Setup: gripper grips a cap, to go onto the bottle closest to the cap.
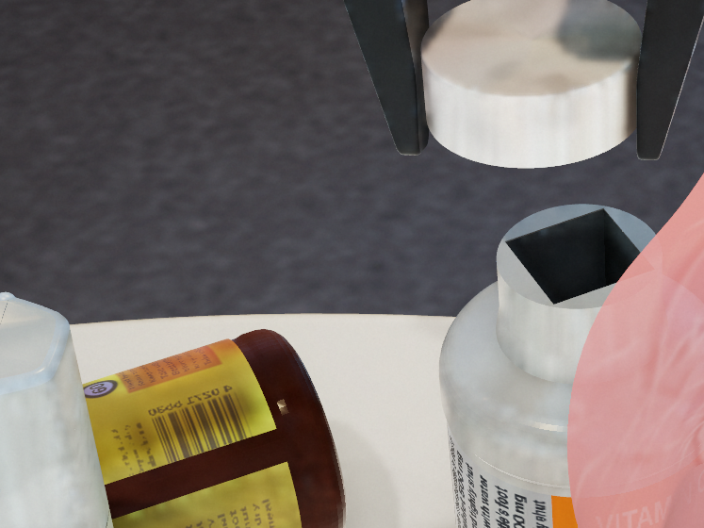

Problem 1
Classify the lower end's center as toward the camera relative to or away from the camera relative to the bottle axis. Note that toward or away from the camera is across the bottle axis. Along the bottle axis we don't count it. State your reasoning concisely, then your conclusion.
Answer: Lower end at (534, 109), bottle at (579, 255)
Gap along the axis ≈ 30.3 mm
Pushed straight on, it lands at (541, 239)
Its miss has a component of 17.0 px away from the camera
Scale that way ≈ 3.35 px/mm
Offset = 17.0 / 3.35 = 5.1 mm
=> away
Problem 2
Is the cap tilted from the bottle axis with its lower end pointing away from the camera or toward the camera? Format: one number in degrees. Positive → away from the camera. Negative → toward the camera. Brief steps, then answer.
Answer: If it were straight, the cap would be seen about 54° from end-on
It's seen about 59° from end-on
Its top leans 59 - 54 = 5° away from the camera, so its lower end points toward the camera
=> -5
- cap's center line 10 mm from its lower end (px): (532, 61)
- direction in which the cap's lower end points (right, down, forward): [0.06, 0.81, 0.59]
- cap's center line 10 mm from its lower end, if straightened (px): (532, 64)
